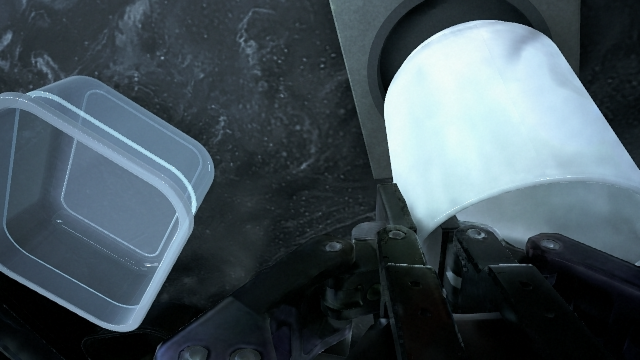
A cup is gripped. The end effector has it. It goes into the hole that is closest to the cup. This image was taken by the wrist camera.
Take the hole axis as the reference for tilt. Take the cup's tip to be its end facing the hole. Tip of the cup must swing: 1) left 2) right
2

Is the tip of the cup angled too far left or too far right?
Too far left

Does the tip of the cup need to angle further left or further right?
Further right

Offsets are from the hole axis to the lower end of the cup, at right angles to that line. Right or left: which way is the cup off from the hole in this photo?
It's off to the right.

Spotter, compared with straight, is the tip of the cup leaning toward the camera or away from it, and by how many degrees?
Toward the camera, 17°
